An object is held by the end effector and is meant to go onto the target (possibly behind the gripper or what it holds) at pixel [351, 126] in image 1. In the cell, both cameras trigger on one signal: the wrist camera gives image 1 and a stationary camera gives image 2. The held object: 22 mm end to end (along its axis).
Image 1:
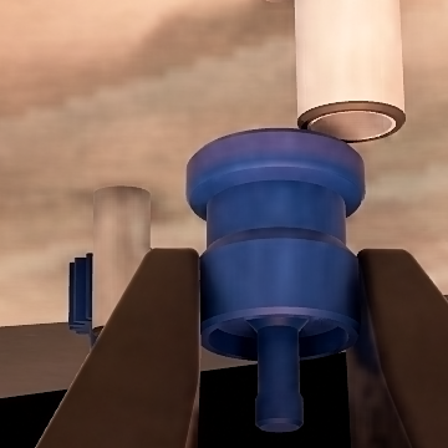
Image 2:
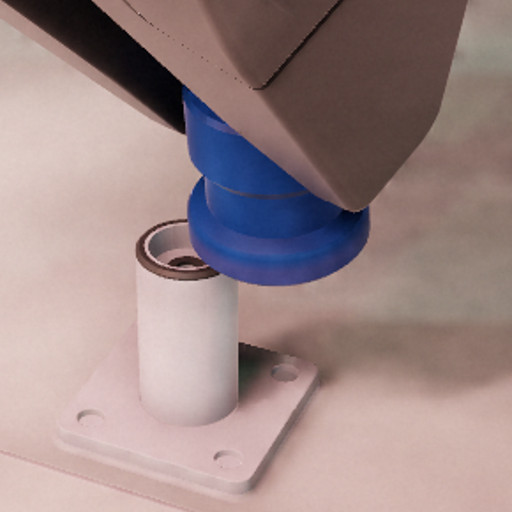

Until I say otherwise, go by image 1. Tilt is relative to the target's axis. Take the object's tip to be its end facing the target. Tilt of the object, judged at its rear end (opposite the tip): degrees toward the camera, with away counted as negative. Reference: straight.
7°
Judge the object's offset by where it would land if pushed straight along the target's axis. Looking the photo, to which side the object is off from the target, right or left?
Left
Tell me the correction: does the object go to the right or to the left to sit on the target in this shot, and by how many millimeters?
To the right, 6 millimeters
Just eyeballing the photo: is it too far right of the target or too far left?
It's too far left.
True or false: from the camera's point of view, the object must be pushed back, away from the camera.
False
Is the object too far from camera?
Yes
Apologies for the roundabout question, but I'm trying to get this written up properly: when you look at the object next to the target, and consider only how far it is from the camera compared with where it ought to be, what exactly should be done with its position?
Move it closer to the camera
